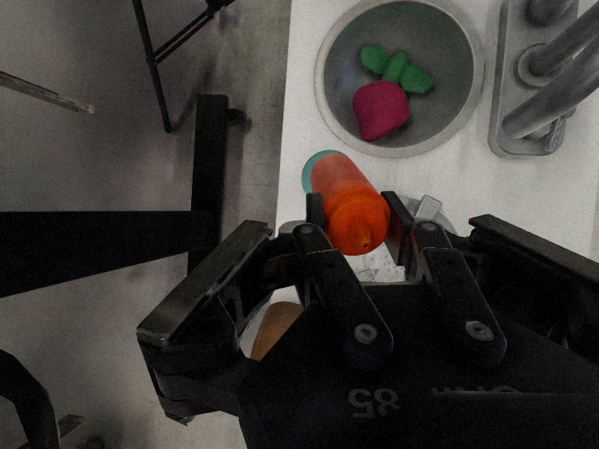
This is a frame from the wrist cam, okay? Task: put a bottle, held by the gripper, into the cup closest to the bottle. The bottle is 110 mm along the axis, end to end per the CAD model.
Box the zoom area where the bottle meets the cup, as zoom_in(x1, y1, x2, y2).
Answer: zoom_in(210, 10, 450, 250)
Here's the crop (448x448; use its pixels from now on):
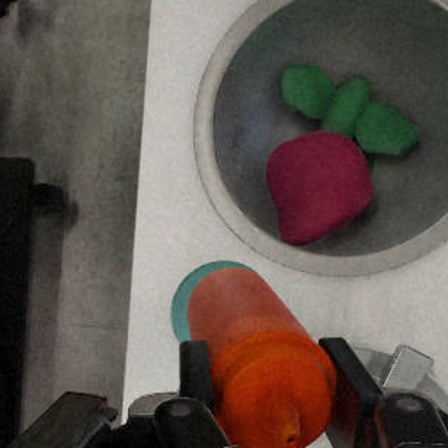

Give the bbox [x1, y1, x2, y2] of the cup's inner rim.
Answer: [173, 263, 272, 363]

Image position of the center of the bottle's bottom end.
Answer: (231, 311)

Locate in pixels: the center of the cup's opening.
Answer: (222, 313)

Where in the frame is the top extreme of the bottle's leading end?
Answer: (233, 266)

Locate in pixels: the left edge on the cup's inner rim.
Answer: (172, 314)

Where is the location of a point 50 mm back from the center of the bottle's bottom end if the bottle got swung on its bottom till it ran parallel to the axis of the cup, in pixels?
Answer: (221, 292)

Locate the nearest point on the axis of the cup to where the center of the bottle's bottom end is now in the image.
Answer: (214, 302)

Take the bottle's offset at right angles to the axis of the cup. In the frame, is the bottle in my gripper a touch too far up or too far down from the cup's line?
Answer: down

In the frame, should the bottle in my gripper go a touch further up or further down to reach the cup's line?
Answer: up

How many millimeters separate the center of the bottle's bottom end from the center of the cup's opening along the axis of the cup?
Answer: Can't tell exactly when looking along the axis: probably 21 to 49 mm. A side view would help.

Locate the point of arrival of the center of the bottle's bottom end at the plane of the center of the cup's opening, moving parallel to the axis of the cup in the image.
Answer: (236, 321)

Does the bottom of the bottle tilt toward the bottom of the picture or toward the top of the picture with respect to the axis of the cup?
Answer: Up

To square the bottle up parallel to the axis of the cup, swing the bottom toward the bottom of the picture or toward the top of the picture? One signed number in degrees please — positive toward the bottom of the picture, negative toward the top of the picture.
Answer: 21

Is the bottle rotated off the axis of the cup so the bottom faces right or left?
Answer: Left

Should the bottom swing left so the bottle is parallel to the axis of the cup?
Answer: No
